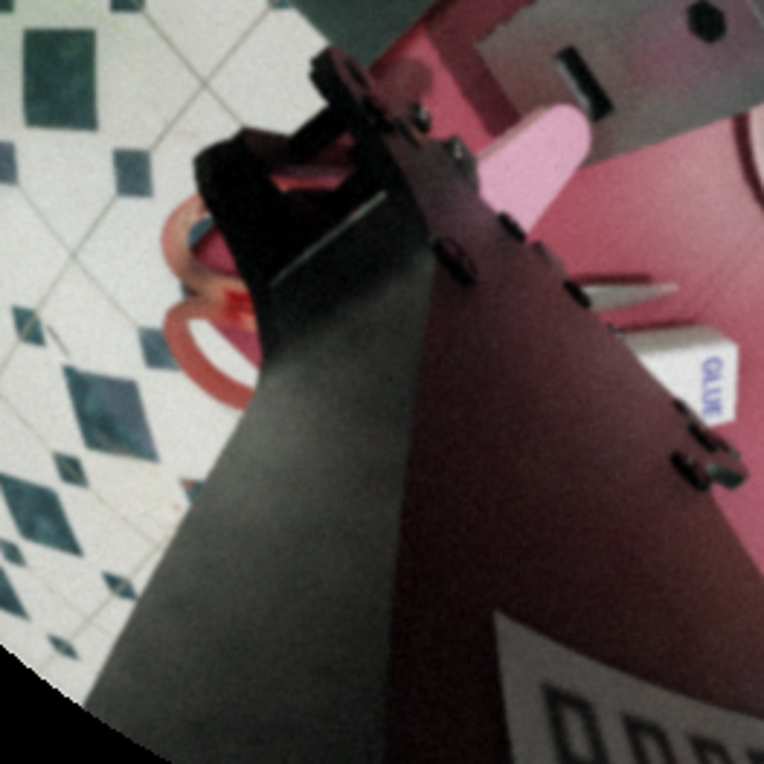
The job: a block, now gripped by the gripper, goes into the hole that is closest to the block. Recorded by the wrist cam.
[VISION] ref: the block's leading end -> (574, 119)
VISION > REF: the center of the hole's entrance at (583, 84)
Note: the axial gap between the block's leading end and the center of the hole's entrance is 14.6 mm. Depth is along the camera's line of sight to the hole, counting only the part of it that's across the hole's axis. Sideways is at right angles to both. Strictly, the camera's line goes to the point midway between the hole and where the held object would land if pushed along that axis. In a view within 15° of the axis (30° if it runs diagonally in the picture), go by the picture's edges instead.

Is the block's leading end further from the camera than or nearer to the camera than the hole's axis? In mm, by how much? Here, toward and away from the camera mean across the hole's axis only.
nearer, 5.6 mm
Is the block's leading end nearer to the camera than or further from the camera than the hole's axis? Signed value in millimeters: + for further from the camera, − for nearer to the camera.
-5.6
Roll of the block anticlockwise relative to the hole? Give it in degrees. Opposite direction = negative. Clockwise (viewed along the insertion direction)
-9.4
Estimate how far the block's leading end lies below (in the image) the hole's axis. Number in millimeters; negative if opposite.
+6.3
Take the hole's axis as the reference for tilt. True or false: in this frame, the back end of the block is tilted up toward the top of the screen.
False
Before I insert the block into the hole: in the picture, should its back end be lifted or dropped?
Lifted
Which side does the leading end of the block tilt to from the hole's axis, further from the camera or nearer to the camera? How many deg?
further, 0.9°
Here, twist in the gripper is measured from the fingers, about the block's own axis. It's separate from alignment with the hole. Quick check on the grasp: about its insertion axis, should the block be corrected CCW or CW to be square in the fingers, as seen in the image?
CCW
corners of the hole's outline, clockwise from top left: (550, 57), (572, 44), (618, 113), (593, 123)
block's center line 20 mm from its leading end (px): (531, 162)
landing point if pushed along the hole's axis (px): (606, 94)
